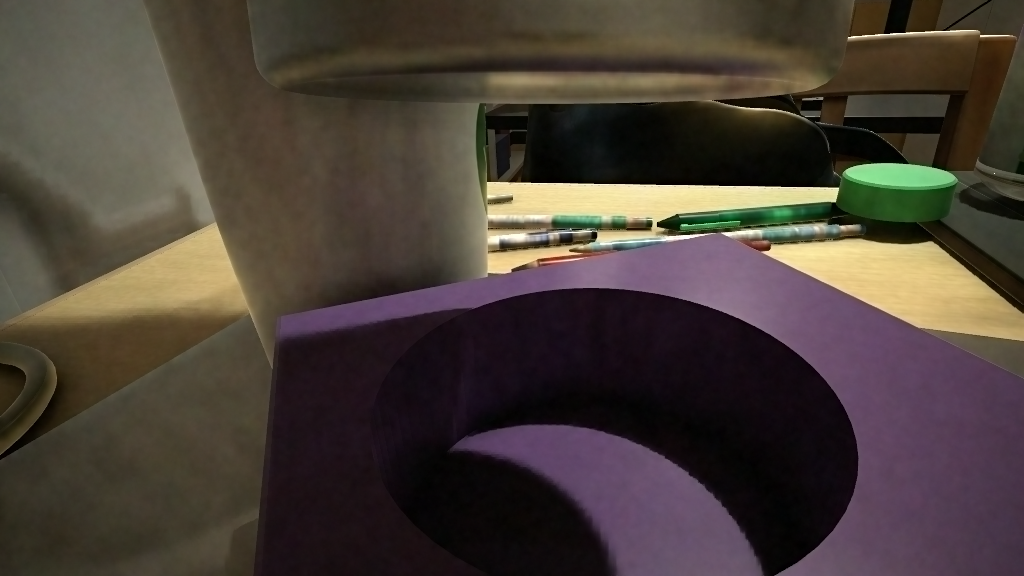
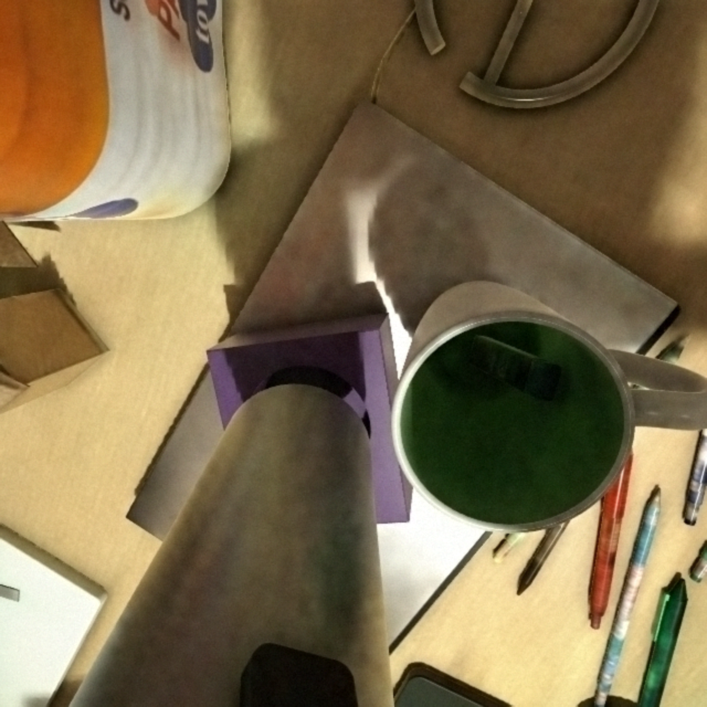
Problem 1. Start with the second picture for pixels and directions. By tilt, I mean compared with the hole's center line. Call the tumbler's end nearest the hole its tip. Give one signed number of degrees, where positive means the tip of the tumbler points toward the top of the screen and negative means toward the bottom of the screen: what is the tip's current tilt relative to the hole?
4
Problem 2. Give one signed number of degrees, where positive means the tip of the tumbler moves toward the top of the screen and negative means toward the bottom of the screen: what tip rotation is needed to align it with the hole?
-4
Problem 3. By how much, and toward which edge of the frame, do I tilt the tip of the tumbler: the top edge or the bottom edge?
4° toward the bottom edge
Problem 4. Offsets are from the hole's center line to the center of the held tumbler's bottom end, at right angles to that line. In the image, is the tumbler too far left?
No
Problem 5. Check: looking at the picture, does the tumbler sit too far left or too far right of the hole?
Too far right
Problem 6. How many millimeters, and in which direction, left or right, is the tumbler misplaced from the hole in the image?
7.1 mm, right
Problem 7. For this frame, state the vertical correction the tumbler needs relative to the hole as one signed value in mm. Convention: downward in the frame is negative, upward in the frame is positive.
-7.0 mm
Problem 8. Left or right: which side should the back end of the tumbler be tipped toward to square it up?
Left
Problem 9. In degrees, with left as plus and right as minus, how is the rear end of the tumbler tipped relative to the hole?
-9°
